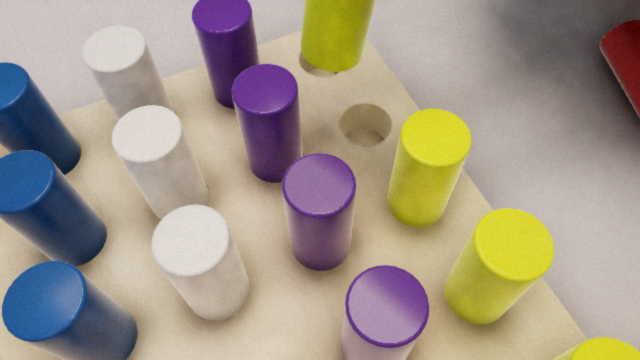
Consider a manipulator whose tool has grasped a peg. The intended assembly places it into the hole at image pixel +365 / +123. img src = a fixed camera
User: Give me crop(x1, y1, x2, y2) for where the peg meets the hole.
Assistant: crop(200, 0, 430, 230)
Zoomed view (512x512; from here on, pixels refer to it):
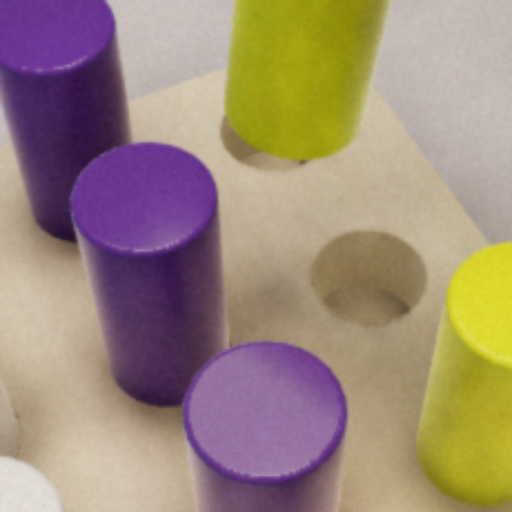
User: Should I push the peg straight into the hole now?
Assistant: No. Swing the peg's rear end 6 deg left and 4 deg toward the camera, pivoting on its leading end. Move the peg 9.4 mm right. Then push it straight in.
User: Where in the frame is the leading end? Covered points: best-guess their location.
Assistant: (293, 112)
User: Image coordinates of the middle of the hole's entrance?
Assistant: (368, 274)
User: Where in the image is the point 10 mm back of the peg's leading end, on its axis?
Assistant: (306, 33)
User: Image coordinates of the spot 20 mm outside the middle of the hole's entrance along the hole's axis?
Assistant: (380, 164)
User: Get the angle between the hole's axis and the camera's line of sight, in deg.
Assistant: 36 deg
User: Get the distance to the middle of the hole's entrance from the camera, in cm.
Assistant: 14.6 cm
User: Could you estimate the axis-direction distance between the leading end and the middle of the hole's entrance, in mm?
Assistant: 27.4 mm
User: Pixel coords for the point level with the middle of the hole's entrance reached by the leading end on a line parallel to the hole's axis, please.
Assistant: (291, 271)
